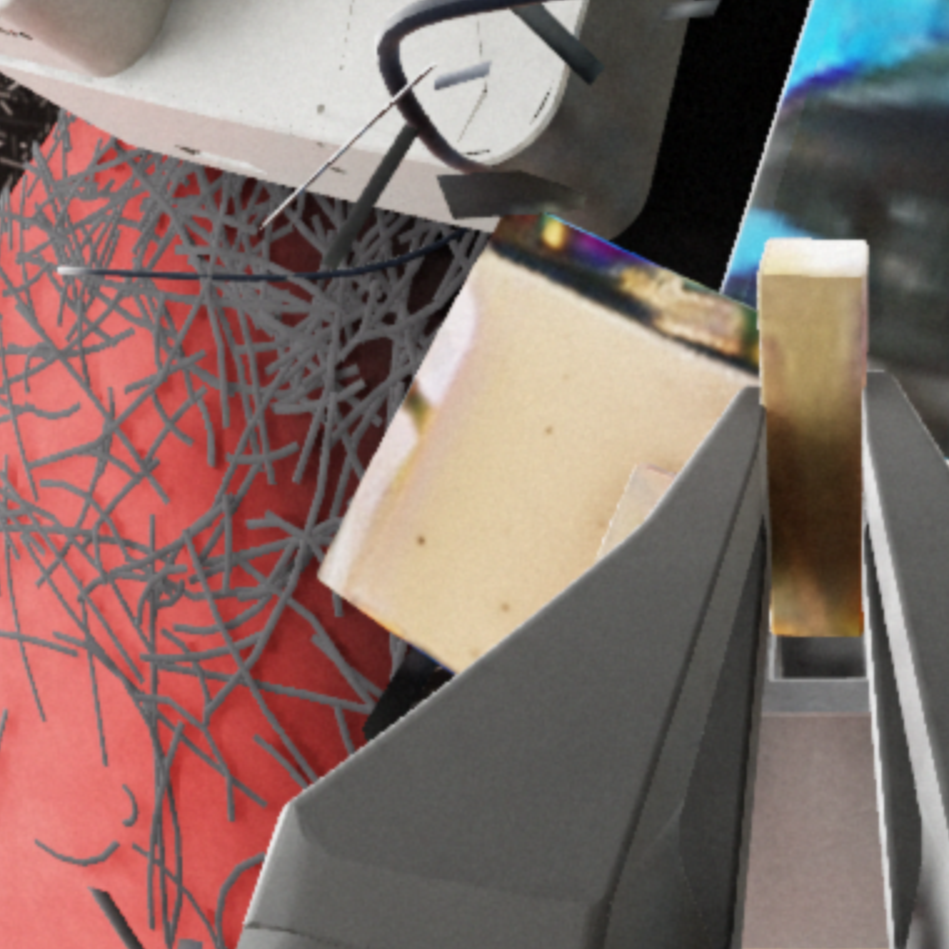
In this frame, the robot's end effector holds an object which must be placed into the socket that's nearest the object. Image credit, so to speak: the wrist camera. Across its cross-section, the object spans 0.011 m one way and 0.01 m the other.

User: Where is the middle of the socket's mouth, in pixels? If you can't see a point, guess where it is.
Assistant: [821, 653]

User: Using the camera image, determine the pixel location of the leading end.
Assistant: [819, 612]

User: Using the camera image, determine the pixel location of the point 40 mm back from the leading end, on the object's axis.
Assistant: [815, 325]

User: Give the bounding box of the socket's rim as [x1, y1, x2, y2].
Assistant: [772, 628, 870, 678]

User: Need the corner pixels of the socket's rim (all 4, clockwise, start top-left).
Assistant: [776, 629], [867, 628], [870, 677], [772, 678]

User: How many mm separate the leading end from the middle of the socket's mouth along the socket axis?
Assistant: 7.9 mm

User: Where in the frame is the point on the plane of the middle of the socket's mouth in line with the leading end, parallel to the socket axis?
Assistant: [820, 660]

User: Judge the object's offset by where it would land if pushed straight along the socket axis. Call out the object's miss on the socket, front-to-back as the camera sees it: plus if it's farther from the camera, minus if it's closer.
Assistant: -1.6 mm

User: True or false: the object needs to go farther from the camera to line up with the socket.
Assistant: True

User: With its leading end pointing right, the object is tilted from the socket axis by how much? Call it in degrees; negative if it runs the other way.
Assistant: 0

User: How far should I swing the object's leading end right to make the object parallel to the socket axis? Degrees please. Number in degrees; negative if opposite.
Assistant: 0

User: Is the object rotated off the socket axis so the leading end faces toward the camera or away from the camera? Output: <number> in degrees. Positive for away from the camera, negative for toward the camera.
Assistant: 6

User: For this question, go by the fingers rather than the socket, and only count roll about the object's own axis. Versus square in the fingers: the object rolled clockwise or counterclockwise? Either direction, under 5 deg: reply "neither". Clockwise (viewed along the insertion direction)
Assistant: neither
